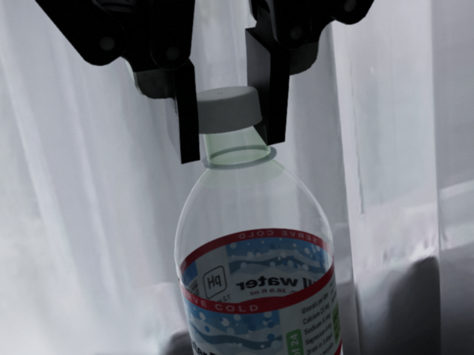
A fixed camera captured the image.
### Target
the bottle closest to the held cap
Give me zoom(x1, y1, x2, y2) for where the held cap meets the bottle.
zoom(150, 60, 320, 230)
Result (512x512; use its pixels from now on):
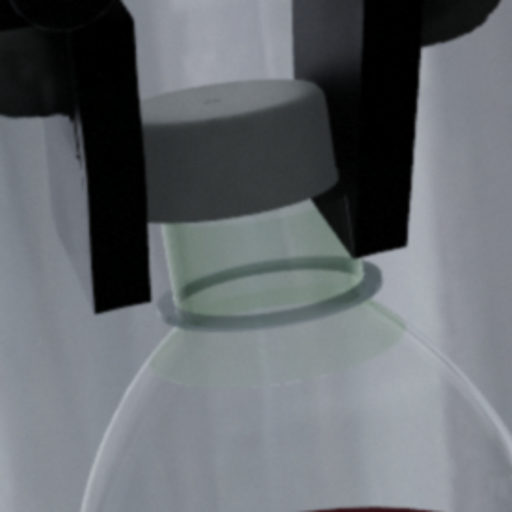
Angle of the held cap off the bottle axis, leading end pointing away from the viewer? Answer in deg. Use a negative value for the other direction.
+1
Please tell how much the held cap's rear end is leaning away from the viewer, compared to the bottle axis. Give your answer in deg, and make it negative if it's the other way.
-1
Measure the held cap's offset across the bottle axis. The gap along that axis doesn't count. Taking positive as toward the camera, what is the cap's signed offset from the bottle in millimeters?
+1.4 mm
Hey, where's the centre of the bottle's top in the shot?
(268, 285)
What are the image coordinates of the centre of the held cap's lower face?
(226, 191)
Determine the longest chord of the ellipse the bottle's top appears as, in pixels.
227
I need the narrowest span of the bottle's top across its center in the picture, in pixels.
59
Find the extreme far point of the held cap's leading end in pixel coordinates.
(223, 167)
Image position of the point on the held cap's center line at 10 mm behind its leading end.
(213, 110)
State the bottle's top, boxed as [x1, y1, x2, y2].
[156, 254, 381, 320]
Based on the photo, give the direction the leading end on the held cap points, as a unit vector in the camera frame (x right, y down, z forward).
[0.14, 0.94, 0.32]
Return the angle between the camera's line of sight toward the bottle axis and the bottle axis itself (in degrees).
75
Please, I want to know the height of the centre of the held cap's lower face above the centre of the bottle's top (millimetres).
12.9
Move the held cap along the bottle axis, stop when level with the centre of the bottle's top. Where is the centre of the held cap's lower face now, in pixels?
(241, 292)
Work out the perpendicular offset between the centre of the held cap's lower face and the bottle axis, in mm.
3.7
